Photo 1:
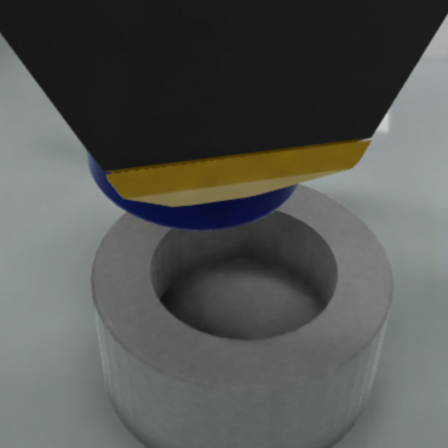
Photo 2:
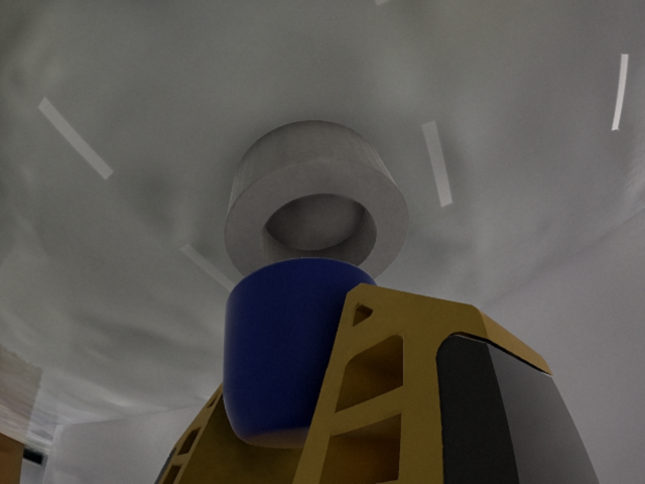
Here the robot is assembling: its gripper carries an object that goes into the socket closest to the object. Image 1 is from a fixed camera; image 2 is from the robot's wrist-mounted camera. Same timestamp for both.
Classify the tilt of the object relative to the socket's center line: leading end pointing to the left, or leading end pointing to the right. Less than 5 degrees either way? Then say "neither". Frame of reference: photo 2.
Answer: neither
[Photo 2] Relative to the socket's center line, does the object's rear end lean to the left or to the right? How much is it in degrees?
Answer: 1 degree right
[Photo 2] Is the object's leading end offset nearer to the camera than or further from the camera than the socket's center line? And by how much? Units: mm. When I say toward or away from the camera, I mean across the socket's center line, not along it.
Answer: 7.8 mm nearer
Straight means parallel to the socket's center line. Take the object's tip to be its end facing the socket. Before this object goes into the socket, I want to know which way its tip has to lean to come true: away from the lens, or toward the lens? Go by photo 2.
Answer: Away from the lens
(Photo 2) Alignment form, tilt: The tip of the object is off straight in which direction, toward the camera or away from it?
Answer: The tip is off straight by 3° toward the camera.
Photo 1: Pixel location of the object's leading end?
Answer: (197, 163)
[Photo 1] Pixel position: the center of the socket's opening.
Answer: (245, 267)
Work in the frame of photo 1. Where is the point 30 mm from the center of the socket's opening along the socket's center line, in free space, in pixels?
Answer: (249, 168)
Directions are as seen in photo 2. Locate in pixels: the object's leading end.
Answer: (303, 304)
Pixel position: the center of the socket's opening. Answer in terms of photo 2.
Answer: (319, 242)
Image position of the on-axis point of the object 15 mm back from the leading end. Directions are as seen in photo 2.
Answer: (309, 351)
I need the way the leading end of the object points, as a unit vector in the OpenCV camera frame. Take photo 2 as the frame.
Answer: [-0.14, -0.70, 0.70]
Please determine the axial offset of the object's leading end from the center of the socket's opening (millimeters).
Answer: 33.0
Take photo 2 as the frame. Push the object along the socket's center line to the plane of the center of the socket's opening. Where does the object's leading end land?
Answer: (295, 230)
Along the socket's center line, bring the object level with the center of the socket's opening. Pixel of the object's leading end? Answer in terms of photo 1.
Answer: (198, 273)
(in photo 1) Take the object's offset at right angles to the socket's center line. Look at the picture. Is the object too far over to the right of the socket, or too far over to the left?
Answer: left
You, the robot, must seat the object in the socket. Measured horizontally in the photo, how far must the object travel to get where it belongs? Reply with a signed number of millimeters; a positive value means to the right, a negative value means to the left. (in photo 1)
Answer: +11.0 mm
